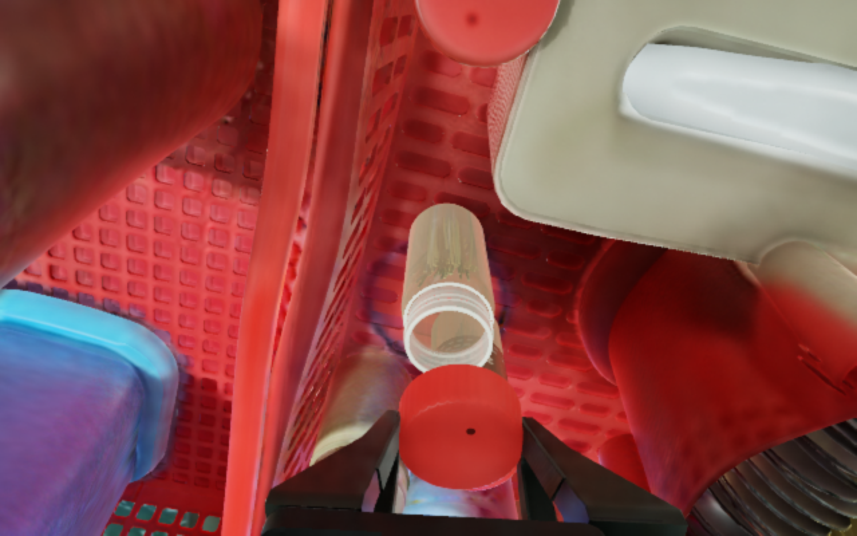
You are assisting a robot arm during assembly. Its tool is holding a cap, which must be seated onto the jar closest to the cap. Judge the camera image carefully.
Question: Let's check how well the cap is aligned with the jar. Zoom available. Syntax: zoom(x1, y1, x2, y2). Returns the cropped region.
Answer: zoom(320, 210, 600, 490)
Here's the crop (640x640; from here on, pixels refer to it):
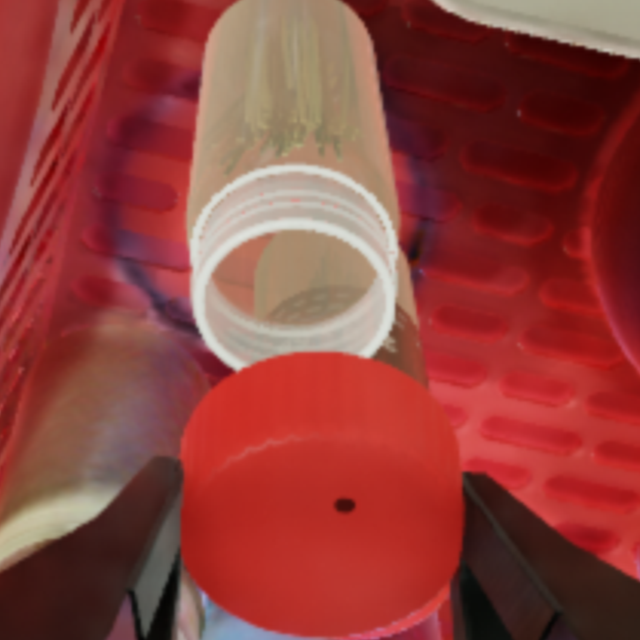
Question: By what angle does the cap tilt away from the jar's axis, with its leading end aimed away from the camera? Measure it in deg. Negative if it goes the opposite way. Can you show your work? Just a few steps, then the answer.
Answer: If it were straight, the cap would be seen about 43° from end-on
It's seen about 43° from end-on
Its rear end leans 43 - 43 = 0°
Answer: 0
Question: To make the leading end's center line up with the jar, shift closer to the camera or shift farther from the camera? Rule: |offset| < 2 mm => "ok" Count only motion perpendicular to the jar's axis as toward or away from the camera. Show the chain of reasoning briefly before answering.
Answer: Leading end at x=319, y=460, jar at x=294, y=307
Gap along the axis ≈ 27.5 mm
Pushed straight on, it lands at x=314, y=348
Its miss has a component of 41.7 px farther from the camera
Scale that way ≈ 4.71 px/mm
Offset = 41.7 / 4.71 = 8.9 mm
Answer: Closer
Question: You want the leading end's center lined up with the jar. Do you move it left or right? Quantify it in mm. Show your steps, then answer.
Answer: Leading end at x=319, y=460, jar at x=294, y=307
Gap along the axis ≈ 27.5 mm
Pushed straight on, it lands at x=314, y=348
Its miss has a component of 18.3 px right
Scale that way ≈ 5.86 px/mm
Offset = 18.3 / 5.86 = 3.1 mm
Answer: 3.1 mm left
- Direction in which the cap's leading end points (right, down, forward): [0.03, -0.48, 0.88]
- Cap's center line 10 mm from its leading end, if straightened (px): x=321, y=508
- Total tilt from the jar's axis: 1 degree
